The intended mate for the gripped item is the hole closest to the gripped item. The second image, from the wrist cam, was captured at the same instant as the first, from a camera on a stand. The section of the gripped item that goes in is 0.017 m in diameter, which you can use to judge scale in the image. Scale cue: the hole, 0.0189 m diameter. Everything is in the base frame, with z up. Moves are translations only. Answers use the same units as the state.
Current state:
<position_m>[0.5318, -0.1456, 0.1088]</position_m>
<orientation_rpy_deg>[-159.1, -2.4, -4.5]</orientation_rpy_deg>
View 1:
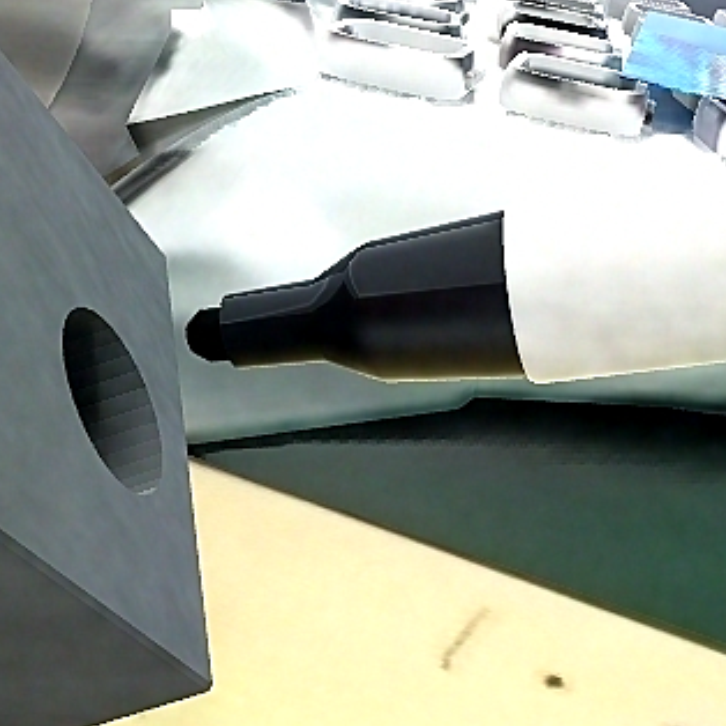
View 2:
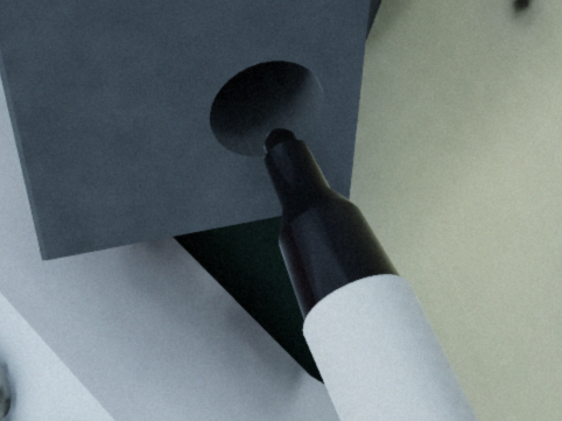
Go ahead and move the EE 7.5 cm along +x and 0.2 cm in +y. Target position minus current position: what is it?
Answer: [0.0750, 0.0020, 0.0000]
